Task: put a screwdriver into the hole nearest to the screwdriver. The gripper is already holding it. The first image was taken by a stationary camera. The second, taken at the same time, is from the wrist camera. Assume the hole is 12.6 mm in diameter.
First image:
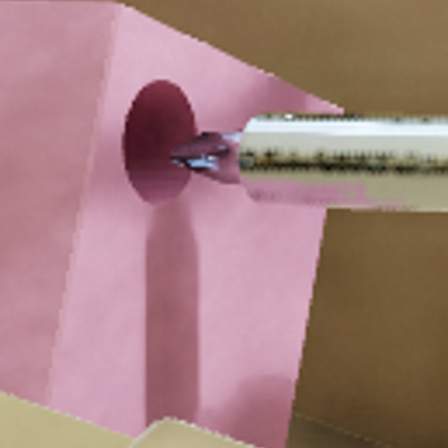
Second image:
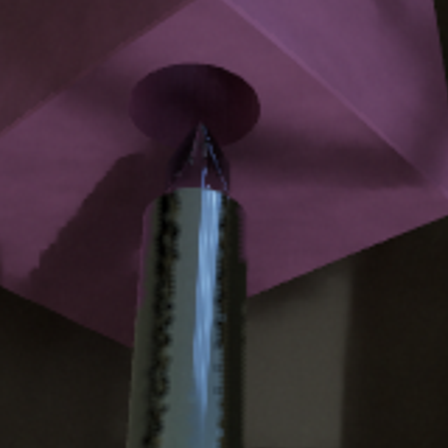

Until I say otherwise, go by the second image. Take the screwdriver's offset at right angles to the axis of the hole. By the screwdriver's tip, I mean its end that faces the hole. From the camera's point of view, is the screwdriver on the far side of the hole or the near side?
The far side

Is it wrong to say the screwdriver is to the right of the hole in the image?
No
